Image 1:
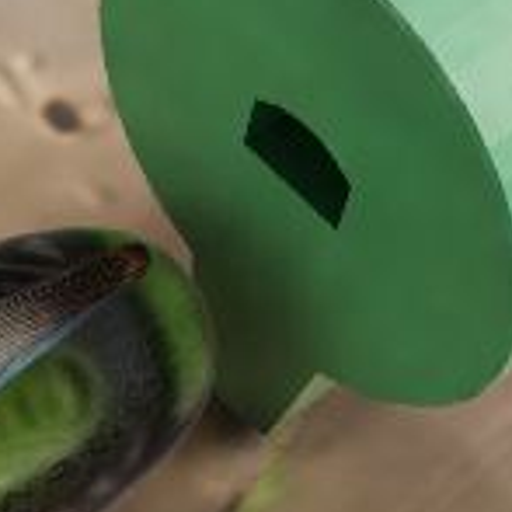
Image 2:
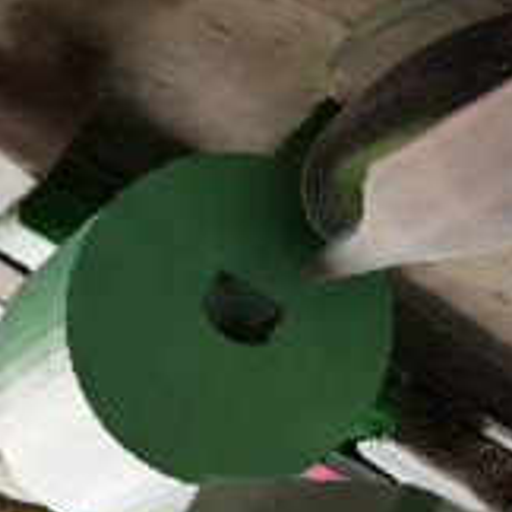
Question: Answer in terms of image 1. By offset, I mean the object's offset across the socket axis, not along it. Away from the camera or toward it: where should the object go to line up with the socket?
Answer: Toward it
